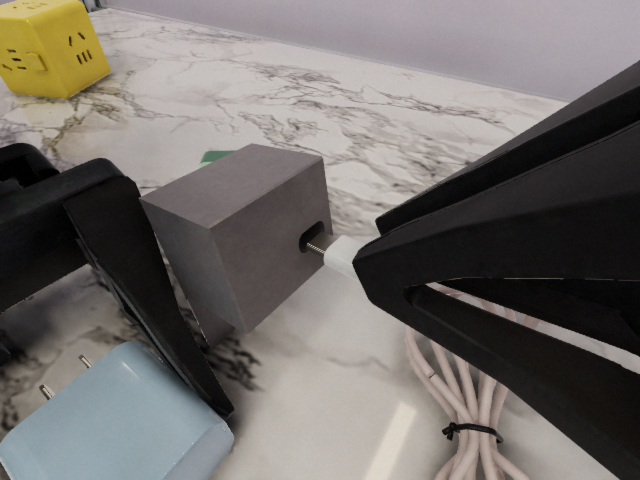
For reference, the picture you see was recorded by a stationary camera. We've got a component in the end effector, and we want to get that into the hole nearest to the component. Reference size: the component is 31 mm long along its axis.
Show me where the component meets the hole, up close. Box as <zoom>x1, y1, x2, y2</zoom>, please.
<zoom>280, 190, 380, 290</zoom>
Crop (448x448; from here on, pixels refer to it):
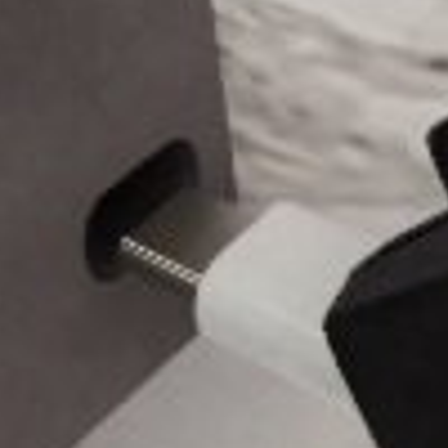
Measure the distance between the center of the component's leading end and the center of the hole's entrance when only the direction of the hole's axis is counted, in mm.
0.9 mm
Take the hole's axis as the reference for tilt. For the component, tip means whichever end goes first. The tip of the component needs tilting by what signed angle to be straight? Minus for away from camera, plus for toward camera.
-5°
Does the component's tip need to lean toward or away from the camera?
It needs to lean away from the camera.
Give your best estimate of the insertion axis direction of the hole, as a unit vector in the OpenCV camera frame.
[-0.78, -0.28, 0.57]
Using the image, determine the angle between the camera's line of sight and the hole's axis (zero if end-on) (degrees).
54°
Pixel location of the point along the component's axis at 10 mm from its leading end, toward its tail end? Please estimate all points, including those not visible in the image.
(280, 282)
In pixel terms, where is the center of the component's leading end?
(155, 225)
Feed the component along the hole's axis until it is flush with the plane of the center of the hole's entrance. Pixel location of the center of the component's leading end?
(144, 221)
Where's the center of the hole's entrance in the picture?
(144, 210)
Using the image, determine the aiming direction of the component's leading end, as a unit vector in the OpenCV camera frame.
[-0.79, -0.36, 0.49]
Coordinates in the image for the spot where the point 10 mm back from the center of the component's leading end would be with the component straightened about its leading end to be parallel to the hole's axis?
(278, 269)
